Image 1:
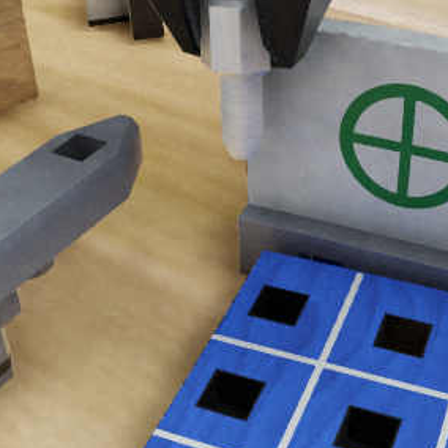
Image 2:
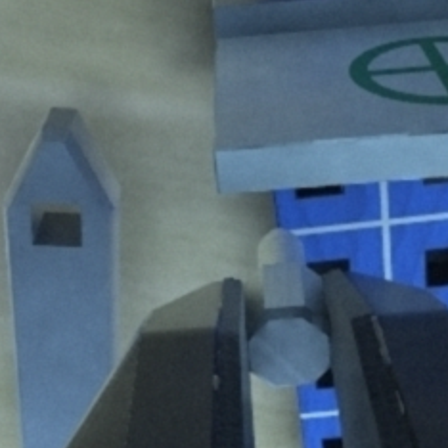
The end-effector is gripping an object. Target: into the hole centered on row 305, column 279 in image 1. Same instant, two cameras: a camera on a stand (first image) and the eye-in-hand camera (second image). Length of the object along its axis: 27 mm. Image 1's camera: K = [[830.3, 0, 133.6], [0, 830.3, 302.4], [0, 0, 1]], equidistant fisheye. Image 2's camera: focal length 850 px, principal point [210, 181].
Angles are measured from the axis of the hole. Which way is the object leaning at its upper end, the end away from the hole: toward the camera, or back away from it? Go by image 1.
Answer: Back away from it

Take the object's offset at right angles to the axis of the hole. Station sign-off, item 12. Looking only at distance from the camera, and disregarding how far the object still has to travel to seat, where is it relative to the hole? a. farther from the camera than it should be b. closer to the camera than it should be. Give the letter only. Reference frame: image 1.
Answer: a

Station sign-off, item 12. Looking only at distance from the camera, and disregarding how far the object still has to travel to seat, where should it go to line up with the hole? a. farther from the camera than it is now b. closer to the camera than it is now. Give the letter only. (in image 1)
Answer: b

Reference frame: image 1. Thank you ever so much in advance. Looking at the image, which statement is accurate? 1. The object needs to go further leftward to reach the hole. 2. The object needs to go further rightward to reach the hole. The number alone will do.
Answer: 2

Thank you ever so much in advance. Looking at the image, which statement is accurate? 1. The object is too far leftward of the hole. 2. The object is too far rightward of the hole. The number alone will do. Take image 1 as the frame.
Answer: 1
